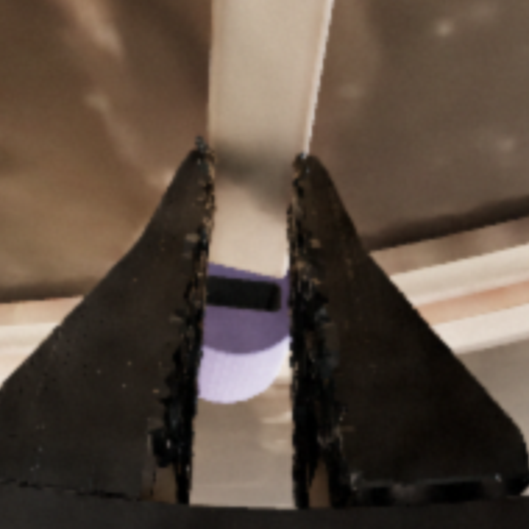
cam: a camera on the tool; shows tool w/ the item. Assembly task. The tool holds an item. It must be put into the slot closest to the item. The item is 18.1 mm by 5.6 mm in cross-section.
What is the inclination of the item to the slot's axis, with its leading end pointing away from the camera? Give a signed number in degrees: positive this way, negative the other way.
0
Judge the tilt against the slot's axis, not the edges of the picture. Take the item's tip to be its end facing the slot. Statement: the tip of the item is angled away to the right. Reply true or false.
true
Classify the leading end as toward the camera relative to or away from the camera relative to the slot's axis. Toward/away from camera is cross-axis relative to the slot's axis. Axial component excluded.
toward
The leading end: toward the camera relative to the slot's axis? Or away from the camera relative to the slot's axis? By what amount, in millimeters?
3 mm toward
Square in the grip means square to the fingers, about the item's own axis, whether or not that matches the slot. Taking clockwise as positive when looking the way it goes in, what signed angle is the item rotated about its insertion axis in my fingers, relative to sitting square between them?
12°
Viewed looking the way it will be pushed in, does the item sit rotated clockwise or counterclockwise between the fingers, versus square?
clockwise
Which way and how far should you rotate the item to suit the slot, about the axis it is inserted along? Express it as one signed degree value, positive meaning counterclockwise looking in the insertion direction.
+11°
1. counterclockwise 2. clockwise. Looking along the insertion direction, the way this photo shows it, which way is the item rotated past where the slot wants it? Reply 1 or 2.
2
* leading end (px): (246, 259)
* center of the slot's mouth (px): (235, 293)
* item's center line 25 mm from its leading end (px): (253, 190)
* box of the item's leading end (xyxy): [203, 240, 290, 279]
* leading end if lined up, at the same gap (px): (247, 249)
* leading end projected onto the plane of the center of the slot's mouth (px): (235, 303)
